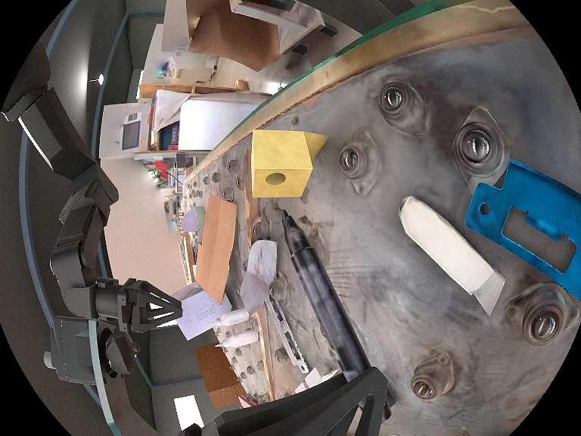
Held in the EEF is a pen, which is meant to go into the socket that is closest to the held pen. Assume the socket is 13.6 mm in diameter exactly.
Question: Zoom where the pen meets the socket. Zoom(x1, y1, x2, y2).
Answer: zoom(230, 120, 380, 270)
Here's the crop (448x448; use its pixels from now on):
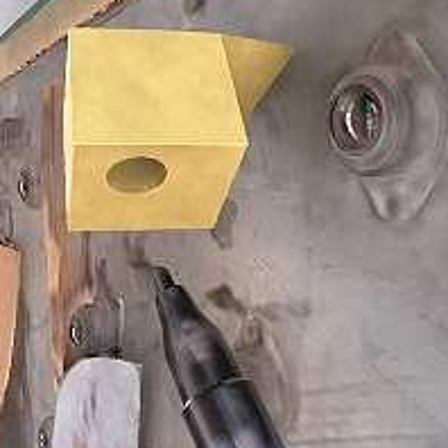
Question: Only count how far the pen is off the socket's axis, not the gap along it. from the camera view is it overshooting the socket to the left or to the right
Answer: to the right
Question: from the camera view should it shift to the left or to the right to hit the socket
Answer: to the left
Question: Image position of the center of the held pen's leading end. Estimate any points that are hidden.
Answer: x=157, y=267
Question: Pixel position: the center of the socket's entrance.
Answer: x=136, y=175
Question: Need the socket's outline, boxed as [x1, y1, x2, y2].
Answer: [106, 156, 167, 193]
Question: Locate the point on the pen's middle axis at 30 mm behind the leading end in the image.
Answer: x=216, y=396
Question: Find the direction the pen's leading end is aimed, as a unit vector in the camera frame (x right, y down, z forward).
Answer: [-0.39, -0.82, 0.42]
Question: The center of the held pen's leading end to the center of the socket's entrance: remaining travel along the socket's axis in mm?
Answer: 22.9 mm
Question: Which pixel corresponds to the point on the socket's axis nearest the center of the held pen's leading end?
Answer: x=147, y=265
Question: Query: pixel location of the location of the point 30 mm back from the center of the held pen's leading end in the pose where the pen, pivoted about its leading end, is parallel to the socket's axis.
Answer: x=175, y=407
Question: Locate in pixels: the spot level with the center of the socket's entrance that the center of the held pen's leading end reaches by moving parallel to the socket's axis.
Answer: x=145, y=178
